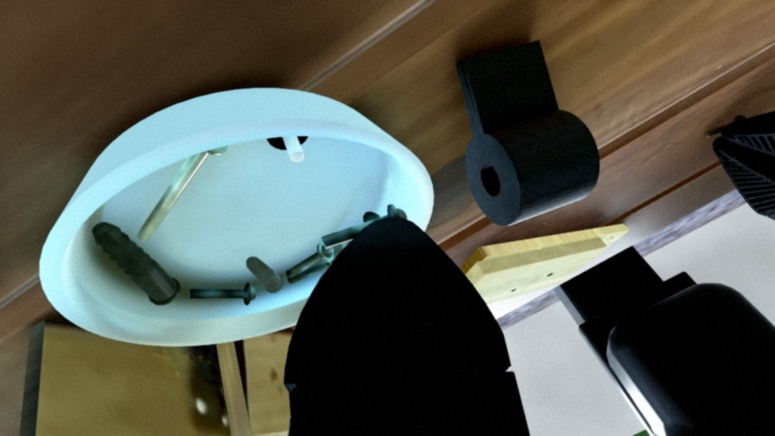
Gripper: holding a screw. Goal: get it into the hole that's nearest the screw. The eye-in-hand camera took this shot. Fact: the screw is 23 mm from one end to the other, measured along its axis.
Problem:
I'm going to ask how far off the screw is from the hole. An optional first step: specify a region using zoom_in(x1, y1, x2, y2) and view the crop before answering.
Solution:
zoom_in(300, 80, 560, 340)
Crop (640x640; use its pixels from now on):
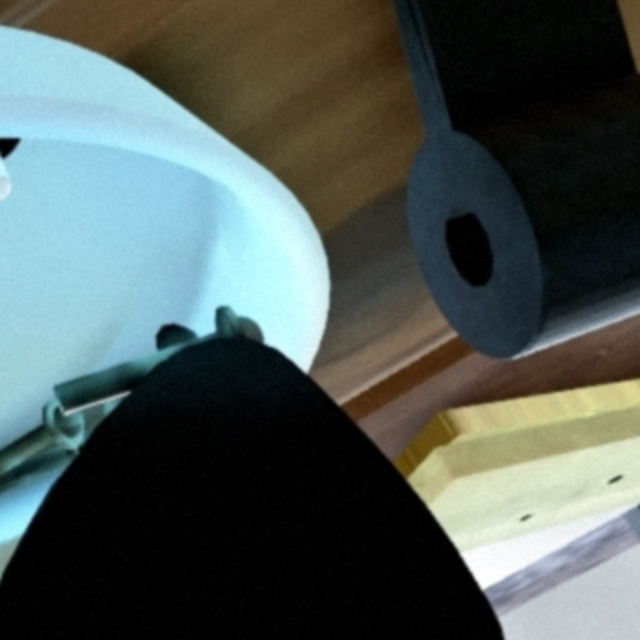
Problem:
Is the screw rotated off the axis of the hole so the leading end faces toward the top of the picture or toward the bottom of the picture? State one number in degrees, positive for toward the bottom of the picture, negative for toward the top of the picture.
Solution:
0
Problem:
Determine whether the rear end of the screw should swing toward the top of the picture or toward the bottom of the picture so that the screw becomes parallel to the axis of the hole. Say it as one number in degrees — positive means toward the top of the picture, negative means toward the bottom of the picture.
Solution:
0
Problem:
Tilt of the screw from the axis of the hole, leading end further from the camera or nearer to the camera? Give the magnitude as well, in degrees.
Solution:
Further, 1°
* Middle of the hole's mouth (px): (468, 247)
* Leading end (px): (261, 333)
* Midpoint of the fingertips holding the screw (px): (184, 356)
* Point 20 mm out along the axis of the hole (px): (310, 300)
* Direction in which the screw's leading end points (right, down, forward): [0.92, -0.31, 0.24]
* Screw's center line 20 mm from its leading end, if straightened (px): (83, 393)
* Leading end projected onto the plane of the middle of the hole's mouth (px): (474, 261)
